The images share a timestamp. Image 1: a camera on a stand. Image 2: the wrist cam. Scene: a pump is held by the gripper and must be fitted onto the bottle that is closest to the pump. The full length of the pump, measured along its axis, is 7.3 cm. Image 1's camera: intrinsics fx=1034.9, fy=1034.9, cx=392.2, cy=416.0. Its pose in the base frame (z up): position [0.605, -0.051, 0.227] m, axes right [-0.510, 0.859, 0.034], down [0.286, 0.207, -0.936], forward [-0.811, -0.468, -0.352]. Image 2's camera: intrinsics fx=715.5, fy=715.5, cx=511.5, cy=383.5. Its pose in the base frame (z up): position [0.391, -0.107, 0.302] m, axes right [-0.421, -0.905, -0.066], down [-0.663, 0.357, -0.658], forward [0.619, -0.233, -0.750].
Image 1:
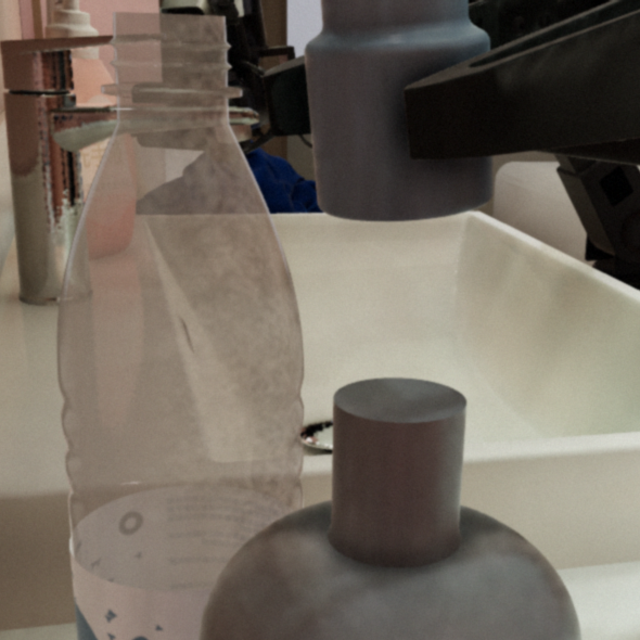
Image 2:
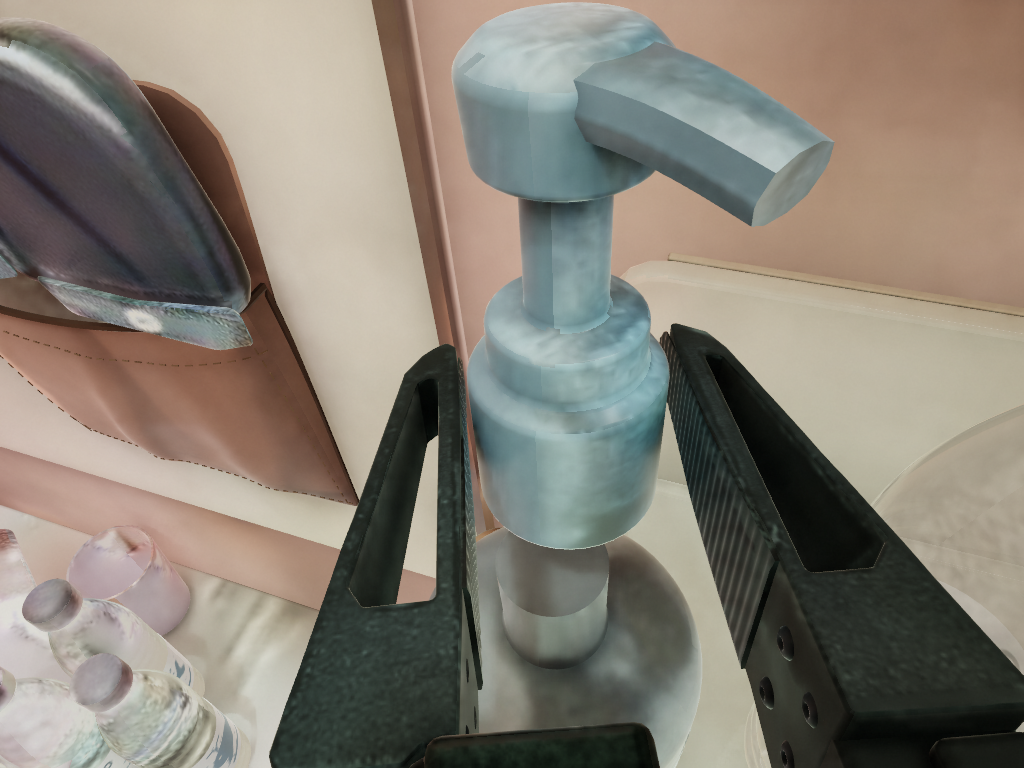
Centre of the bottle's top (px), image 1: [400, 398]
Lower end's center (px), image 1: [405, 202]
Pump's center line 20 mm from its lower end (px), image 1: [398, 78]
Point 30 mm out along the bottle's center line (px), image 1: [406, 229]
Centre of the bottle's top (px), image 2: [552, 562]
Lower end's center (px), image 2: [567, 478]
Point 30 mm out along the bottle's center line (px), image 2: [548, 481]
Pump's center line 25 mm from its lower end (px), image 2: [567, 368]
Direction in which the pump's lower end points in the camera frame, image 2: [0.06, 0.74, 0.67]
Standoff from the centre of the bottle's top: 34 mm
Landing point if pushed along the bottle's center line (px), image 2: [569, 570]
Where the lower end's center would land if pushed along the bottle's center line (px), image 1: [398, 391]

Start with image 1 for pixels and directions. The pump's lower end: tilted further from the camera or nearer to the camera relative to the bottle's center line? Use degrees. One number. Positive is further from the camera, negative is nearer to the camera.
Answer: 3.3

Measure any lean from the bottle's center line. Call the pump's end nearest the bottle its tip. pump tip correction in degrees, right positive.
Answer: -5.3

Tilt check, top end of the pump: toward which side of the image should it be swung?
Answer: Right

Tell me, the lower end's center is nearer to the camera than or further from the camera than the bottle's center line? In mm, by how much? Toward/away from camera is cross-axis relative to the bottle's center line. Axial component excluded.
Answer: 4 mm further

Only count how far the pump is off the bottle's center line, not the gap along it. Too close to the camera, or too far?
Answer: Too far.
